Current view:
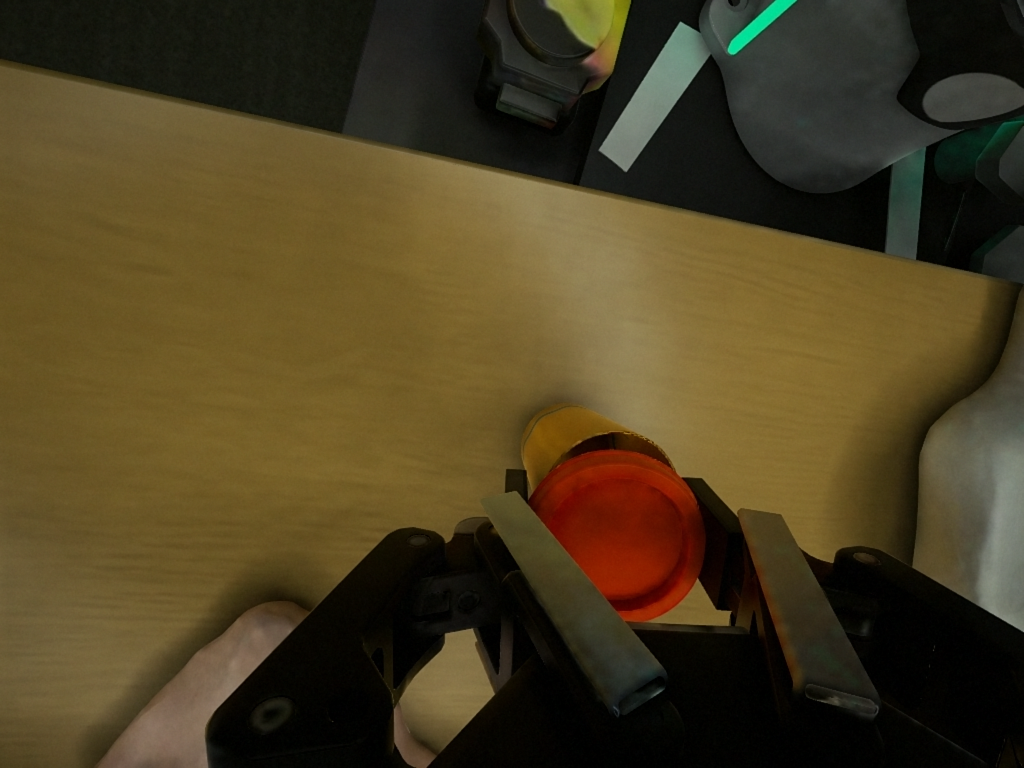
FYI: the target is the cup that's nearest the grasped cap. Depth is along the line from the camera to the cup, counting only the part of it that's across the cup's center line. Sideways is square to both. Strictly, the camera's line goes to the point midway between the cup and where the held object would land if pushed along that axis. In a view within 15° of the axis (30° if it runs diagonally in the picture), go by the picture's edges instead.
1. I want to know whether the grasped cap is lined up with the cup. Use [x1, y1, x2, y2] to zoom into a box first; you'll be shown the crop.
[450, 380, 760, 690]
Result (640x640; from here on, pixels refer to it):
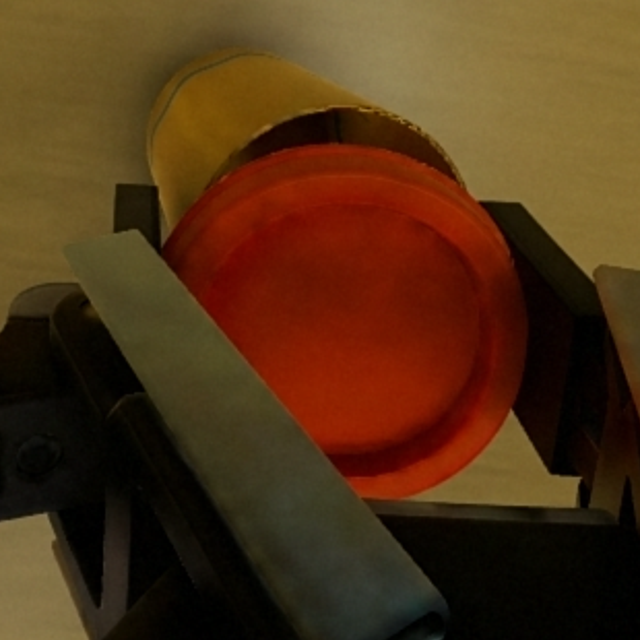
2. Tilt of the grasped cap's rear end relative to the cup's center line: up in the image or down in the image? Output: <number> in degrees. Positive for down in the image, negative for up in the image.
10
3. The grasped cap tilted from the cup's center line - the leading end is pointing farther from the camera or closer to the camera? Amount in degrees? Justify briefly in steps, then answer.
Leading end at (332, 319)
10 mm back along its center line: (348, 355)
If it were straight, that would be at (363, 350)
The difference has a component of 6.3 px closer to the camera
At about 6.64 px/mm, that's 6.3 / 6.64 = 0.9 mm
Its rear end leans asin(0.9 / 10) = 5° that way, so its leading end points farther from the camera
=> Farther, 5 degrees
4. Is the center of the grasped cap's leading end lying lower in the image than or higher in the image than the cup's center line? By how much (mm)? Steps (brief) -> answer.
Leading end at (332, 319), cup at (337, 250)
Gap along the axis ≈ 7.2 mm
Pushed straight on, it lands at (312, 298)
Its miss has a component of 51.4 px down in the image
Scale that way ≈ 6.8 px/mm
Offset = 51.4 / 6.8 = 7.6 mm
=> Lower, 7.6 mm
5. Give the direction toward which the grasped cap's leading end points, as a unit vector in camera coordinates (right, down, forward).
[-0.03, -0.19, 0.98]
